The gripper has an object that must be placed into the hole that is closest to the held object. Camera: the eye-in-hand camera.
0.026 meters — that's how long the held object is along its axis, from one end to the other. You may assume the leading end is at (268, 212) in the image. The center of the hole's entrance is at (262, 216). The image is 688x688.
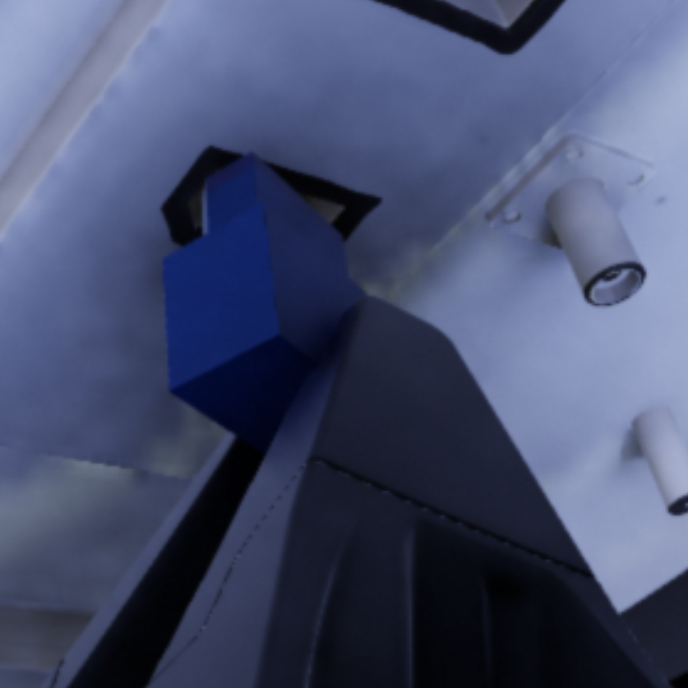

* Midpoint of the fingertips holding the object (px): (348, 352)
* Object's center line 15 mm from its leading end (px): (281, 321)
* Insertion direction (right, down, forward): [-0.19, -0.66, 0.73]
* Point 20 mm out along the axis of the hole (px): (300, 362)
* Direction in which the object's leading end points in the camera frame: [-0.08, -0.63, 0.78]
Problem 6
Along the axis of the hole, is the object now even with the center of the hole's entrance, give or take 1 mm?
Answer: No
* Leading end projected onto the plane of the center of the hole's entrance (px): (259, 180)
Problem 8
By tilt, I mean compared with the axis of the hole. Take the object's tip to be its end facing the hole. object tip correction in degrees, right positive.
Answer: -6
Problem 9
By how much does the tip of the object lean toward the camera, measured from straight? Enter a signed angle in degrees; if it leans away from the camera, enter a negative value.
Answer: -4°
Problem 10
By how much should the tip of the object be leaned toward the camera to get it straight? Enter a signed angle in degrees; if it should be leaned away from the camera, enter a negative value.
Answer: 4°
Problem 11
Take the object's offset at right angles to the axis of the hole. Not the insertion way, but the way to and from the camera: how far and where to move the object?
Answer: 6.1 mm farther from the camera
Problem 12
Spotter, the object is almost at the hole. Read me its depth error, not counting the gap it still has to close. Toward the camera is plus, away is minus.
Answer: +6.1 mm
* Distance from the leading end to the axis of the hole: 0.61 cm
